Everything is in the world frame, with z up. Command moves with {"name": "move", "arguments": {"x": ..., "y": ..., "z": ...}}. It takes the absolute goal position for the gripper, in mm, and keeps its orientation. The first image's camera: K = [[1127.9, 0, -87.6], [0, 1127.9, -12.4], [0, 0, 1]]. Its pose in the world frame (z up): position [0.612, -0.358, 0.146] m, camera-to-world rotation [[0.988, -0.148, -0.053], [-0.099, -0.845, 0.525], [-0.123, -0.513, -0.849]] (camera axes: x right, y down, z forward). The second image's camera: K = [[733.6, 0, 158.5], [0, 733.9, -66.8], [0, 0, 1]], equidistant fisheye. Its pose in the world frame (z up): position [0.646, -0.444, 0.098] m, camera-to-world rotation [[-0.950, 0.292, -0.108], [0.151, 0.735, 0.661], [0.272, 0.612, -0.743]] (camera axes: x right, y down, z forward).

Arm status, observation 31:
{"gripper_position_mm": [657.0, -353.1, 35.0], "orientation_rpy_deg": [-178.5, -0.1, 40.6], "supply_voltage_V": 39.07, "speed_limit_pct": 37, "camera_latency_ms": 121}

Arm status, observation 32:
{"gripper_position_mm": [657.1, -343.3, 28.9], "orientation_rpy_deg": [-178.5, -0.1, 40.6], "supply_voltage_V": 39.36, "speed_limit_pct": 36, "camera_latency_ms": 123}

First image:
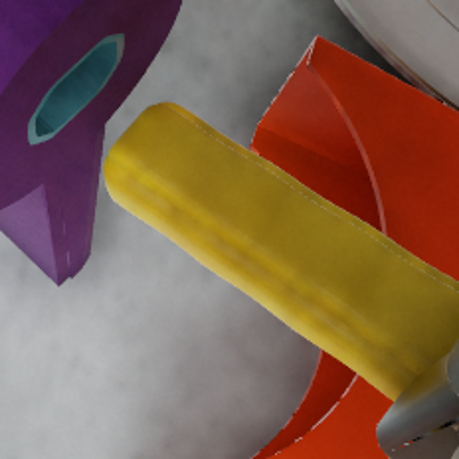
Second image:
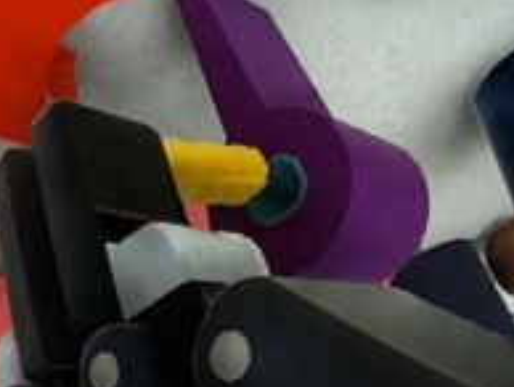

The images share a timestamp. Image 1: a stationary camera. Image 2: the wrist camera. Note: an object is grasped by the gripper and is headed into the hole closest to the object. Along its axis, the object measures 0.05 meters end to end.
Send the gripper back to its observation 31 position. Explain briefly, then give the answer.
Now at [657.1, -343.3, 28.9]
Move by [-0.1, -9.8, 6.1]
x: 657.1 - 0.1 = 657.0
y: -343.3 - 9.8 = -353.1
z: 28.9 + 6.1 = 35.0
=> {"name": "move", "arguments": {"x": 657.0, "y": -353.1, "z": 35.0}}
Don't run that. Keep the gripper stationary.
{"name": "move", "arguments": {"x": 657.1, "y": -343.3, "z": 28.9}}
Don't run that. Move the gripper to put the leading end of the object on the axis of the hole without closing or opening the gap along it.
{"name": "move", "arguments": {"x": 657.0, "y": -343.4, "z": 31.2}}
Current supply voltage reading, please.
39.36 V
